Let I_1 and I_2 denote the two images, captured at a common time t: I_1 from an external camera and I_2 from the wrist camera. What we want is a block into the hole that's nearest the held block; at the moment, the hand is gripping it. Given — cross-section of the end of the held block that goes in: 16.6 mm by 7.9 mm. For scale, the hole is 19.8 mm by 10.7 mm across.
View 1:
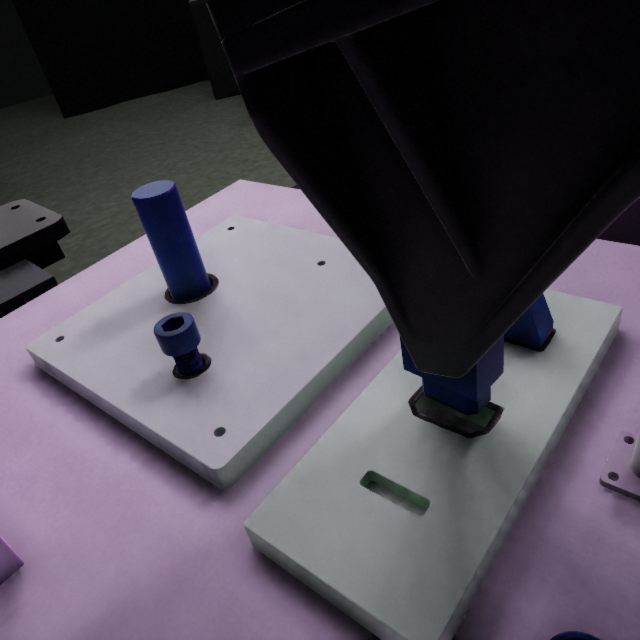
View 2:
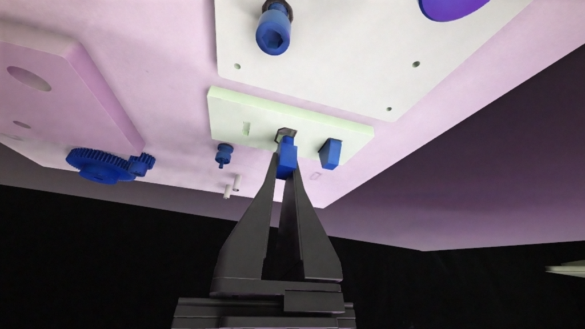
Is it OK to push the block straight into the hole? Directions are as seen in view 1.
No. Twist the block 6 deg counterclockwise, as seen from its rear end. Then push it straight in.

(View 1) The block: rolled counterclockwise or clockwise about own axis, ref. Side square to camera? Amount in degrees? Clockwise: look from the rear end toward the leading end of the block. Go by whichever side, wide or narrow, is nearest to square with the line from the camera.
35 deg clockwise
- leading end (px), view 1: (453, 396)
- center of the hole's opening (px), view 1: (452, 408)
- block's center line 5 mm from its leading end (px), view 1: (452, 381)
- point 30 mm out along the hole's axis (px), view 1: (448, 318)
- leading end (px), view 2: (285, 142)
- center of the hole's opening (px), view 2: (284, 137)
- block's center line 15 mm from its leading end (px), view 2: (283, 159)
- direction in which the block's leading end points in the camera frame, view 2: [0.04, -0.87, 0.49]
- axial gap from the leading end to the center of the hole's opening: 4 mm
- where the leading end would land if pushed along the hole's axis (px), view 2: (285, 137)
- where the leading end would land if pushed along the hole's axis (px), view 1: (454, 407)

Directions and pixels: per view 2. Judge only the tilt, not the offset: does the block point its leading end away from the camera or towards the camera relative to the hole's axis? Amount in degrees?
1 deg away
